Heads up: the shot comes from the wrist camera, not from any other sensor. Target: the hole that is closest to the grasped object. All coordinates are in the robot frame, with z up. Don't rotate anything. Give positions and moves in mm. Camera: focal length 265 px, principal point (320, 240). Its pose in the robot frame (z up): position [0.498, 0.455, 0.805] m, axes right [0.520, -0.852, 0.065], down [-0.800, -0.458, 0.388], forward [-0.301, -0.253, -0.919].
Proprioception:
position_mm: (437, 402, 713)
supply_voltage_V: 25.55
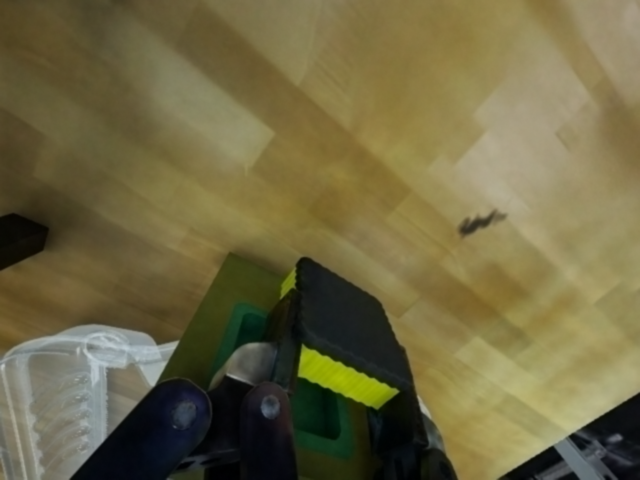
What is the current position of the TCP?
(437, 402, 713)

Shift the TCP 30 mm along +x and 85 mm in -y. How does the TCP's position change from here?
(30, -85, 0)

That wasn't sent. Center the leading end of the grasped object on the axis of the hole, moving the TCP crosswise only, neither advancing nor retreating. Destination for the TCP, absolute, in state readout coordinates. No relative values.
(437, 409, 714)

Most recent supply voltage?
25.55 V
